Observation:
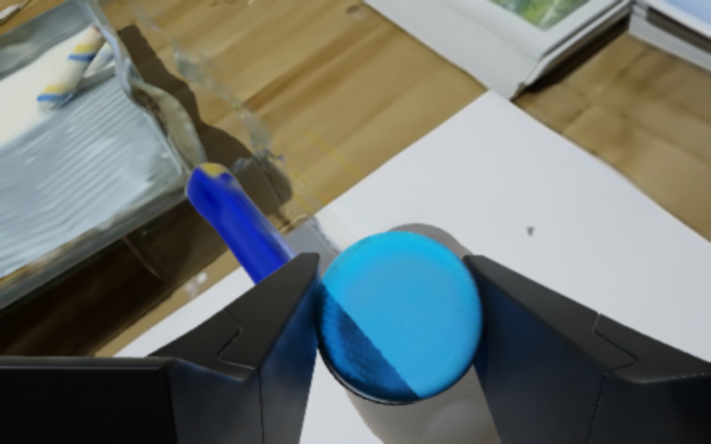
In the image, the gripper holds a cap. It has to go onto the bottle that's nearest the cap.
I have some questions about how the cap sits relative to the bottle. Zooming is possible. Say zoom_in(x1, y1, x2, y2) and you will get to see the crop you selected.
zoom_in(220, 84, 580, 444)
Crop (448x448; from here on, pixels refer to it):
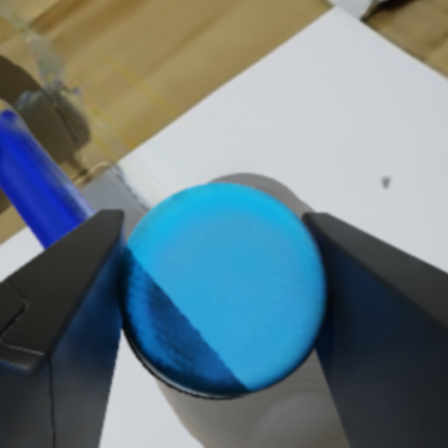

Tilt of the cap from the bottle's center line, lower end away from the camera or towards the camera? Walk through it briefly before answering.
Lower end at [213, 298]
10 mm back along its center line: [221, 289]
If it were straight, that would be at [203, 275]
The difference has a component of 16.3 px towards the camera
At about 6.13 px/mm, that's 16.3 / 6.13 = 2.7 mm
Its back end leans asin(2.7 / 10) = 16° that way, so its lower end points away from the camera
Answer: Away

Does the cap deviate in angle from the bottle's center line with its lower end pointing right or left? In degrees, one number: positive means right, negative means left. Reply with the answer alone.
-11

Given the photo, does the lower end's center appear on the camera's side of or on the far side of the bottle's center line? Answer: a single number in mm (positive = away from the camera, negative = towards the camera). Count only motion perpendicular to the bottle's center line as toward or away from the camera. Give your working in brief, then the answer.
Lower end at [213, 298], bottle at [239, 230]
Gap along the axis ≈ 8.2 mm
Pushed straight on, it lands at [219, 314]
Its miss has a component of 74.3 px towards the camera
Scale that way ≈ 5.08 px/mm
Offset = 74.3 / 5.08 = 14.6 mm
Answer: -14.6

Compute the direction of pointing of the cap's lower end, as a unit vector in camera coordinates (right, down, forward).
[-0.05, 0.33, 0.94]

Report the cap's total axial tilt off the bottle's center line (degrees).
19
